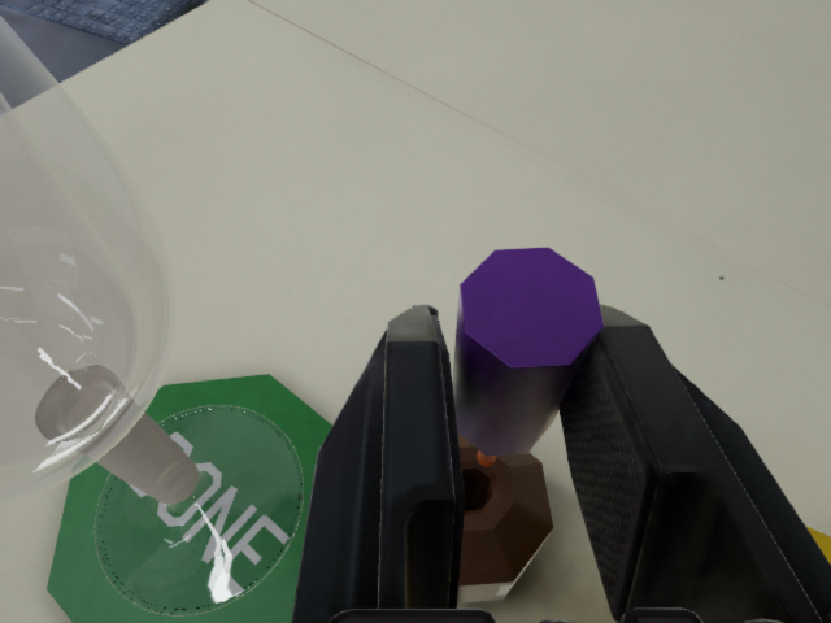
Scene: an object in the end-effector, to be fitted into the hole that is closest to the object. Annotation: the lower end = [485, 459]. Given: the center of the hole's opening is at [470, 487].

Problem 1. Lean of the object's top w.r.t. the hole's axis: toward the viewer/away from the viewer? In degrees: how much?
toward, 3.6°
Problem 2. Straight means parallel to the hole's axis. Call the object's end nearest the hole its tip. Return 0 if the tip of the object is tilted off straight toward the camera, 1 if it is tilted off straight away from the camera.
1
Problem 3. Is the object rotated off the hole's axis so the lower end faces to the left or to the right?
left
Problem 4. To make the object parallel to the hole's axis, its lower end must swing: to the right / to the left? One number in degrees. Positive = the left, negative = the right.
-1.6
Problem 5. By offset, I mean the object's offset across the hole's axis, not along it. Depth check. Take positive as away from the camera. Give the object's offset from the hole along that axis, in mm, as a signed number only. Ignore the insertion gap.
+2
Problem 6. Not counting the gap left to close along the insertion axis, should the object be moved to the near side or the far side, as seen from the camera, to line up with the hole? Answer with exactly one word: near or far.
near
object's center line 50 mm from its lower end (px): [508, 379]
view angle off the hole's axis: 16.6°
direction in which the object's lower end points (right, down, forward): [0.02, 0.48, 0.88]
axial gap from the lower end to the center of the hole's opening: 1.8 cm
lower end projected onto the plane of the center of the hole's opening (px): [482, 481]
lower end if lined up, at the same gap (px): [473, 465]
